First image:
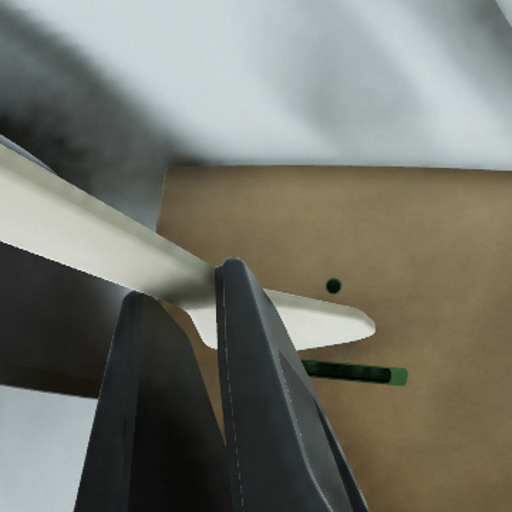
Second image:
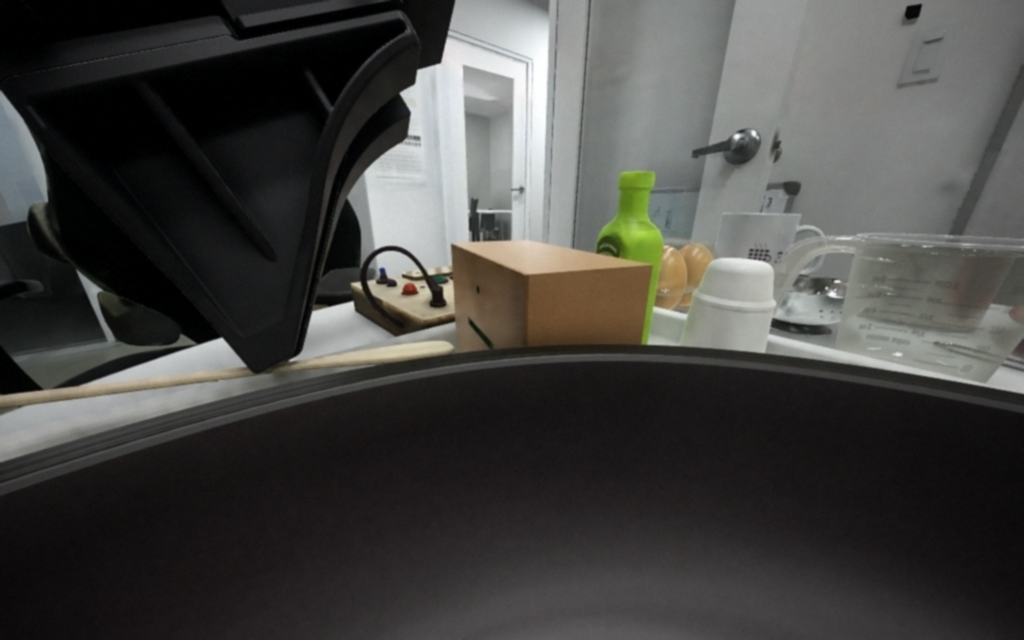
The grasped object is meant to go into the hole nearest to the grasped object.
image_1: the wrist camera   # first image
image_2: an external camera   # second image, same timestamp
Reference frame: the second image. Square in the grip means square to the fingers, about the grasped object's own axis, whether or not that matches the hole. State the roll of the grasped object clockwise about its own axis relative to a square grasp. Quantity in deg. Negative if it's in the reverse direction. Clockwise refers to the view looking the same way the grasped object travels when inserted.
7
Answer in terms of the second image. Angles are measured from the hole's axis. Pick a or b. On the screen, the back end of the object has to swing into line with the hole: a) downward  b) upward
a
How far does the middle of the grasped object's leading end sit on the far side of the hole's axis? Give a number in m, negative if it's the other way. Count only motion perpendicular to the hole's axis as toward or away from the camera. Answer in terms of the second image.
0.0014
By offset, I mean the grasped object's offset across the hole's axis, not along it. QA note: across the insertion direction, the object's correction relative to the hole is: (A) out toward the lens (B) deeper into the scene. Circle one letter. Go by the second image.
A
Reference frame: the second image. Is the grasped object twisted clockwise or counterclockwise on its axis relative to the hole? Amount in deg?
Counterclockwise, 13 degrees
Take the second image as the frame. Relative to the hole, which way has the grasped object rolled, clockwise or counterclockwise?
Counterclockwise
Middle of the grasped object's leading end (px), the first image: (312,342)
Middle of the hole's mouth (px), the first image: (324,369)
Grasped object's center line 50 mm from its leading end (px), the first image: (224,301)
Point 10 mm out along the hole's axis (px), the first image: (313,365)
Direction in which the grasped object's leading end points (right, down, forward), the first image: [0.34, 0.11, 0.93]
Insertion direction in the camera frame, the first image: [0.35, 0.13, 0.93]
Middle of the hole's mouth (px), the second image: (479,332)
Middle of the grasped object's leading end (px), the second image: (451,346)
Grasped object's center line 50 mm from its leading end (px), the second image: (311,363)
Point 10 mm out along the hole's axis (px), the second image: (456,335)
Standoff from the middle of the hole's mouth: 0.0121 m
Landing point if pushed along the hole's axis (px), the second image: (479,341)
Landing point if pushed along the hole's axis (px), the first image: (325,350)
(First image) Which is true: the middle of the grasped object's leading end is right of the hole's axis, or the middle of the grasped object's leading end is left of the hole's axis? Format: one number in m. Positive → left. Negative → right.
-0.0003
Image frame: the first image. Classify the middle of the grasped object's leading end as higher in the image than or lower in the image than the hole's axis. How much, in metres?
Higher, 0.0042 m
